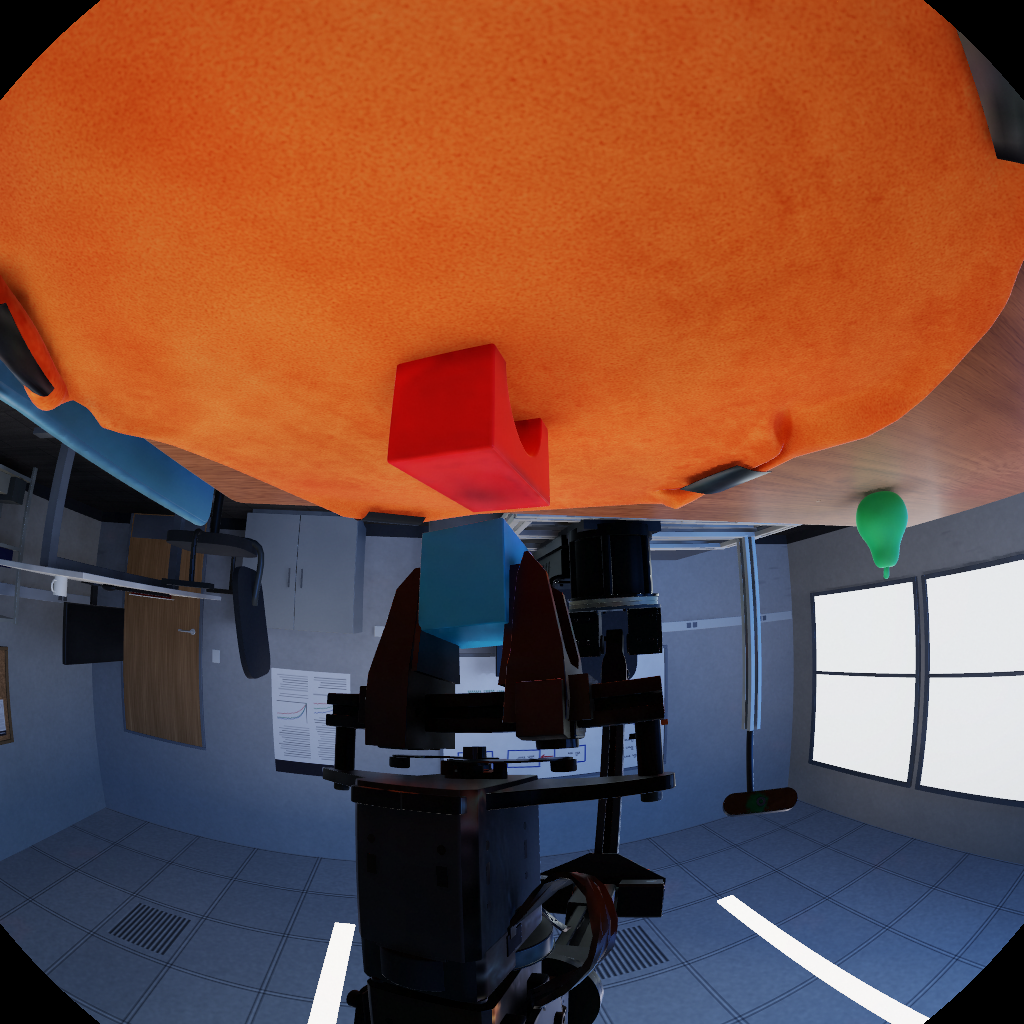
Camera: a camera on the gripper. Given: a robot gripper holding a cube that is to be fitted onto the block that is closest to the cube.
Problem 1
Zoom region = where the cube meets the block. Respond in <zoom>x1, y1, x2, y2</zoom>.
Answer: <zoom>330, 350, 680, 700</zoom>
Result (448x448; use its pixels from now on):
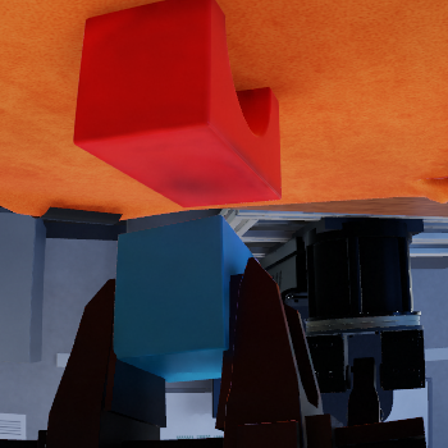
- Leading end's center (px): [191, 248]
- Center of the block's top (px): [192, 176]
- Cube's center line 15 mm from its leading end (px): [191, 307]
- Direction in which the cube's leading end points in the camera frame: [-0.03, -0.89, 0.46]
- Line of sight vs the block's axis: 73 deg
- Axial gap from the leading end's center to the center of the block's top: 15.0 mm
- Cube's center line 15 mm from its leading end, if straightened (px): [191, 310]
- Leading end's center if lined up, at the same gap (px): [192, 240]
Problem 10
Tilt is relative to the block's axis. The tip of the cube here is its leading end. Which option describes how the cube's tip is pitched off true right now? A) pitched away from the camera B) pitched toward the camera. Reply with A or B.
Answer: A
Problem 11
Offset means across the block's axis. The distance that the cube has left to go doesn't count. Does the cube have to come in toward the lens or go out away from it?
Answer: in
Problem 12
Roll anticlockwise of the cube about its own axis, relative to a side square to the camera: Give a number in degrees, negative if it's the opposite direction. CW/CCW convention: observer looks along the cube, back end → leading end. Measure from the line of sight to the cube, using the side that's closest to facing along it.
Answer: 22
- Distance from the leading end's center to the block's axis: 11.1 mm
